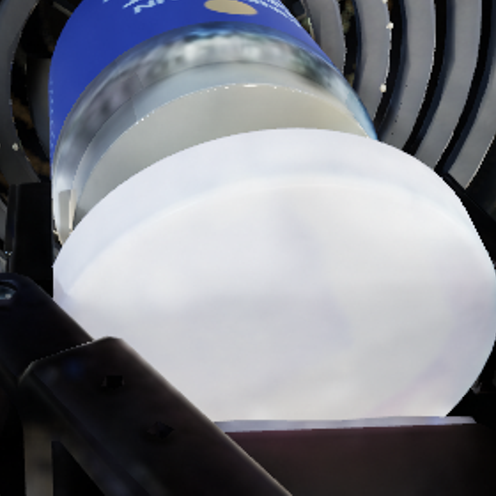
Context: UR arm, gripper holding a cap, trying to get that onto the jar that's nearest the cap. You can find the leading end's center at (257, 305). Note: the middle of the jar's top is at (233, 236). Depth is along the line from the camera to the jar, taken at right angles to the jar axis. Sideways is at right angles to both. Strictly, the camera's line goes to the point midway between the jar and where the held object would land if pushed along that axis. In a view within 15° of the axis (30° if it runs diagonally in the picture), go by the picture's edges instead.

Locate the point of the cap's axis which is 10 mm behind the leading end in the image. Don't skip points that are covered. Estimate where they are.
(270, 353)

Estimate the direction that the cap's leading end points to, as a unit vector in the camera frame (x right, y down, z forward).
[-0.04, -0.59, 0.81]

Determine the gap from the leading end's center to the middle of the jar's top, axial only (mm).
25.6 mm

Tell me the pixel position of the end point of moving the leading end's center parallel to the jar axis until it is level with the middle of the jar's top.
(225, 225)

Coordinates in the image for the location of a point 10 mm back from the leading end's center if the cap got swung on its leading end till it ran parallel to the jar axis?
(272, 343)

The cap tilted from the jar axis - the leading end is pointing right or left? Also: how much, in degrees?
Right, 4°

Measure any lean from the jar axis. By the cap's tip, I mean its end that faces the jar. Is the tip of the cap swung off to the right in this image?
Yes.

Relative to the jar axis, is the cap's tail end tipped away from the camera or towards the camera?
Away

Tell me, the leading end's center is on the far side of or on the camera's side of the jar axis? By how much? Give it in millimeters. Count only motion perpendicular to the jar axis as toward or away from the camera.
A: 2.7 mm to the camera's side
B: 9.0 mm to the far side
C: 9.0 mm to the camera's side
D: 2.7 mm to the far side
A

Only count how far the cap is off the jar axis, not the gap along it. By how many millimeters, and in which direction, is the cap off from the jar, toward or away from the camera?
2.7 mm toward the camera
